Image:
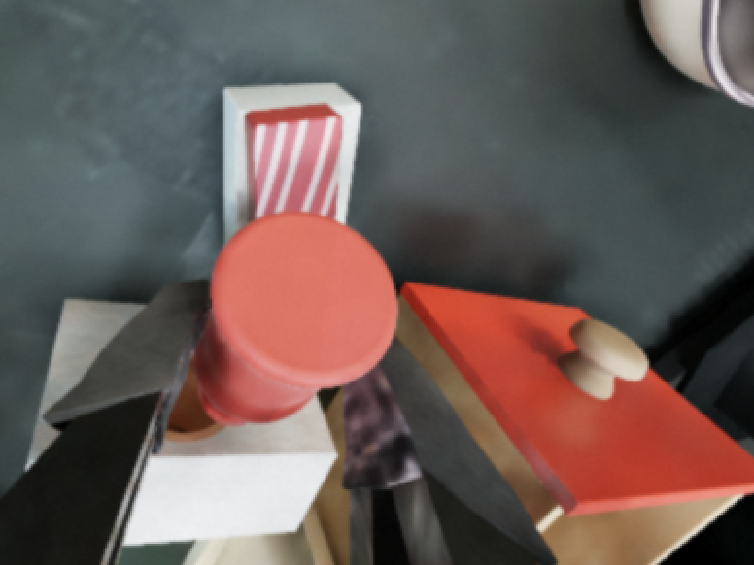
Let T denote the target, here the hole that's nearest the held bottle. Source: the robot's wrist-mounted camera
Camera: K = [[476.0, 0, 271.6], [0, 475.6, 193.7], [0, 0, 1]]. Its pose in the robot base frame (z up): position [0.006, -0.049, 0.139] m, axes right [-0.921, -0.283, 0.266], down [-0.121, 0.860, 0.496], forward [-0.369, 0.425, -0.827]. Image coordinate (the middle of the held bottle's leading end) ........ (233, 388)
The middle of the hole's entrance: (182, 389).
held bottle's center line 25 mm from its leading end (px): (251, 365)
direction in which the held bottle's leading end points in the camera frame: [-0.24, 0.55, 0.80]
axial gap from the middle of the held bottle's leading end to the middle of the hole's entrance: 14.1 mm
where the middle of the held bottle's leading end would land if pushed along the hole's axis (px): (222, 420)
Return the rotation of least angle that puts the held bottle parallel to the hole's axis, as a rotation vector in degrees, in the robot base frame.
[27, 0, -9]
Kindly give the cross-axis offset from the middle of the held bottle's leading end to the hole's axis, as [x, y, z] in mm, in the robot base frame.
[10.6, 0.0, -11.7]
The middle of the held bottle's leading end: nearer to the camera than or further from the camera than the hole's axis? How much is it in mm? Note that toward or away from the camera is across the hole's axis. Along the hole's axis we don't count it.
6.3 mm nearer
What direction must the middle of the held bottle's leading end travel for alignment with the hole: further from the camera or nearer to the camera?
further
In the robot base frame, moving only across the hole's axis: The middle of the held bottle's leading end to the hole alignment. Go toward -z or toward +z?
-z
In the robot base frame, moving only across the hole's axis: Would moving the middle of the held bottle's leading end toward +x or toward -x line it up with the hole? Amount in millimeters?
10.6 mm +x
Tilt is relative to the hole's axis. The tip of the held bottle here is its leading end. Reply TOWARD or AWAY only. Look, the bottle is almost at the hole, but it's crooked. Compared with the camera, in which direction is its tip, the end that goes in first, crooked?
AWAY
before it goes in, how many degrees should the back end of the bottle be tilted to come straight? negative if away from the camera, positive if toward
-28°
